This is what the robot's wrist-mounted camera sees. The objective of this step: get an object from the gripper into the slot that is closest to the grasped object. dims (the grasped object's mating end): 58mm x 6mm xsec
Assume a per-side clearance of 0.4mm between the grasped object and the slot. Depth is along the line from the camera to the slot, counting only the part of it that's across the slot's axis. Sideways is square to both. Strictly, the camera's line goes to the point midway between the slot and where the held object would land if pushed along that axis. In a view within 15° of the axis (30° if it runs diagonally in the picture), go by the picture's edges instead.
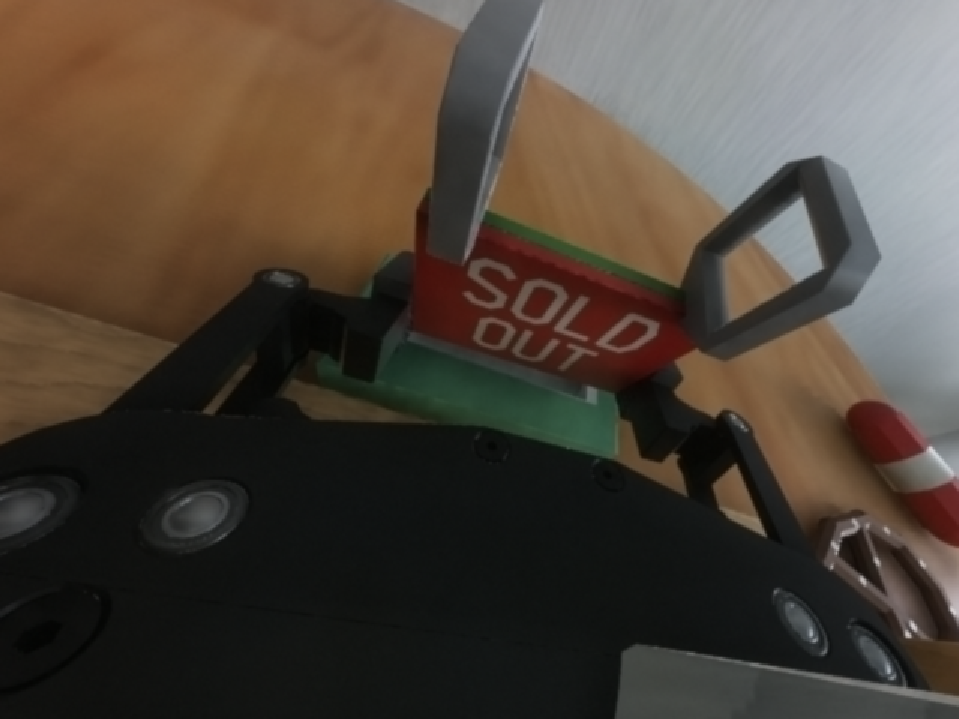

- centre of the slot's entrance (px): (498, 360)
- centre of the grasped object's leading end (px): (521, 355)
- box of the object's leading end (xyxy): [411, 312, 615, 394]
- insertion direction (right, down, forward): [-0.39, 0.53, 0.75]
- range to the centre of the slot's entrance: 10.2 cm
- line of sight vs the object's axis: 28°
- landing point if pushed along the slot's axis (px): (512, 369)
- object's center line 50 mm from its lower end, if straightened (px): (626, 206)
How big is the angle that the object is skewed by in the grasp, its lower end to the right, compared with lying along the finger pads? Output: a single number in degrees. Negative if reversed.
-1
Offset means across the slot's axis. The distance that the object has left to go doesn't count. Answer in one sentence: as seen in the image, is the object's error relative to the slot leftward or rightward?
Its error is rightward.
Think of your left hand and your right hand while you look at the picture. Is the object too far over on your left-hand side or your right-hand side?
It's too far over on the right-hand side.
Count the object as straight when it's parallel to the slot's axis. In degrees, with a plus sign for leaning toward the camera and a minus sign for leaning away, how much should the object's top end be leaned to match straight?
-9°
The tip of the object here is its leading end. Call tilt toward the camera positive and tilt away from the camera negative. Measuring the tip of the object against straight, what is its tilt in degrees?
-9°
